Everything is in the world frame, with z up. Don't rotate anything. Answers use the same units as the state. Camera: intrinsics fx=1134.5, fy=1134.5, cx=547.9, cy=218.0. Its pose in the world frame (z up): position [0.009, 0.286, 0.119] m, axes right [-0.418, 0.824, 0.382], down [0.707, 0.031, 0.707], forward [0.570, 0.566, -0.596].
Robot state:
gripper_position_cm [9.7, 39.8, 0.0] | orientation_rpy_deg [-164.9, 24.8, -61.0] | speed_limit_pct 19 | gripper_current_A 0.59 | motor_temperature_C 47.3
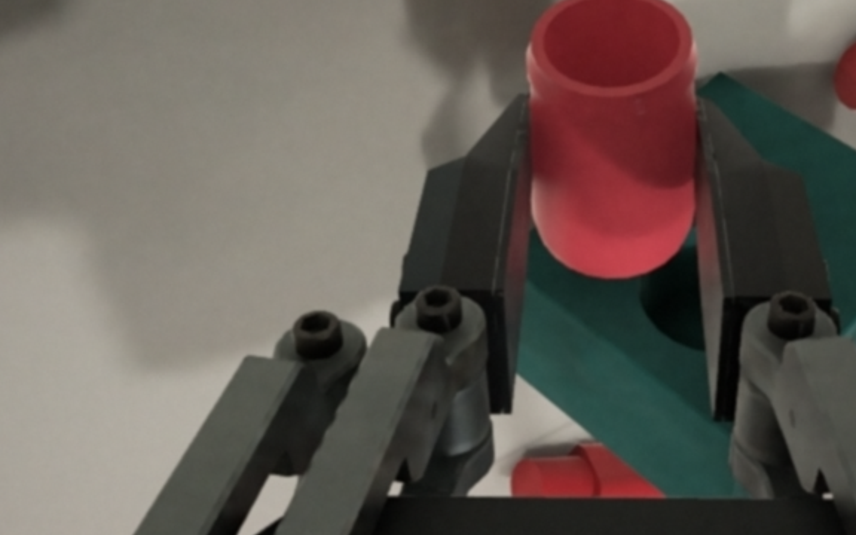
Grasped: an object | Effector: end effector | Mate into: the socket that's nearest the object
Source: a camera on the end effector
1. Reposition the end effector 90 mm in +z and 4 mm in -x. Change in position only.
[-0.4, 0.0, 9.0]
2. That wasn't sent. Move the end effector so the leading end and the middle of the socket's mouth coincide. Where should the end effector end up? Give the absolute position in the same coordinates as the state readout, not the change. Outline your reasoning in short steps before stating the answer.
Now at [9.7, 39.8, 0.0]
Move by [0.6, 2.2, 0.9]
x: 9.7 + 0.6 = 10.3
y: 39.8 + 2.2 = 42.0
z: 0.0 + 0.9 = 0.9
Final answer: [10.3, 42.0, 0.9]
